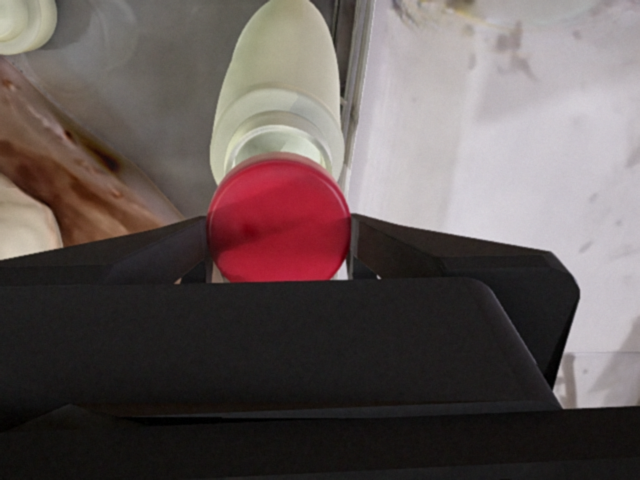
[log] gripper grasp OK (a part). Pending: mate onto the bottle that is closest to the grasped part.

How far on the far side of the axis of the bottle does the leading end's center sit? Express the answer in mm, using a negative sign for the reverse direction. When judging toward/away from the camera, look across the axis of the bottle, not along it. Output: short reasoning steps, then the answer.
Leading end at (279, 220), bottle at (278, 178)
Gap along the axis ≈ 16.3 mm
Pushed straight on, it lands at (278, 198)
Its miss has a component of 20.0 px away from the camera
Scale that way ≈ 3.1 px/mm
Offset = 20.0 / 3.1 = 6.5 mm
Answer: 6.5
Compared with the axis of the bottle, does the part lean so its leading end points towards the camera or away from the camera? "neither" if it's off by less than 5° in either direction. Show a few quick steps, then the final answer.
If it were straight, the part would be seen about 24° from end-on
It's seen about 15° from end-on
Its back end leans 24 - 15 = 9° towards the camera, so its leading end points away from the camera
Answer: Away
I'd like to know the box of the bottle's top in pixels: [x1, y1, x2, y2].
[223, 124, 332, 228]
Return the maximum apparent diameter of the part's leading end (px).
138
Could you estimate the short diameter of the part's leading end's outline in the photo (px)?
132
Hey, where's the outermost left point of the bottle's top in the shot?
(223, 180)
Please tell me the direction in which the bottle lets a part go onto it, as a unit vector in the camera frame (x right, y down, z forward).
[-0.08, -0.43, 0.90]
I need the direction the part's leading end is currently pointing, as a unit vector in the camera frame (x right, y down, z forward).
[-0.07, -0.30, 0.95]
